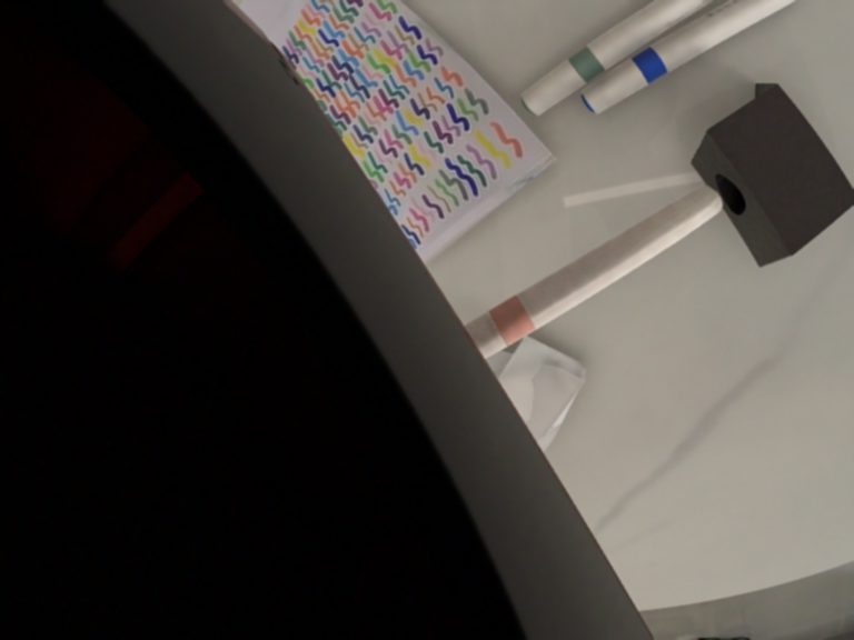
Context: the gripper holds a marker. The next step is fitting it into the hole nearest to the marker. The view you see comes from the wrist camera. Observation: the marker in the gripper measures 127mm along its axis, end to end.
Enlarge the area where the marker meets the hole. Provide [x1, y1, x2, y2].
[600, 70, 800, 270]
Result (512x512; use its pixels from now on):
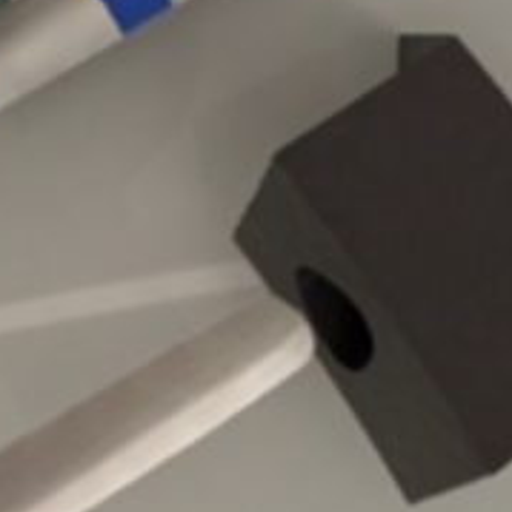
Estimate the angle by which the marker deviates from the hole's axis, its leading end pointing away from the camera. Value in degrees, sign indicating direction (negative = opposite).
10
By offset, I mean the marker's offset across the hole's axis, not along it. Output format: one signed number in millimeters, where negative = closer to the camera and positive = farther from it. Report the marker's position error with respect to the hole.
-7
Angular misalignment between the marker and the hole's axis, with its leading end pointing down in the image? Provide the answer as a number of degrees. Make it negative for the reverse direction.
1
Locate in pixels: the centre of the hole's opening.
[335, 320]
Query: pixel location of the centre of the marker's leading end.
[288, 328]
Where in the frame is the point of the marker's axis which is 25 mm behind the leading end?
[167, 405]
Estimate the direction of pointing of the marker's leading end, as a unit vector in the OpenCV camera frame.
[0.85, -0.50, -0.16]
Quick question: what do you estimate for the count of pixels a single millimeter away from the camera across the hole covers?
2.5
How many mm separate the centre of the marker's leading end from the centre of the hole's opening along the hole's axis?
11 mm
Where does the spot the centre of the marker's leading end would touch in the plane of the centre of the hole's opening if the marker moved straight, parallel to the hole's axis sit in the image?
[340, 292]
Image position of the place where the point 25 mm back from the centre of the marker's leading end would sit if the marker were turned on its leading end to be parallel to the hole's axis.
[161, 414]
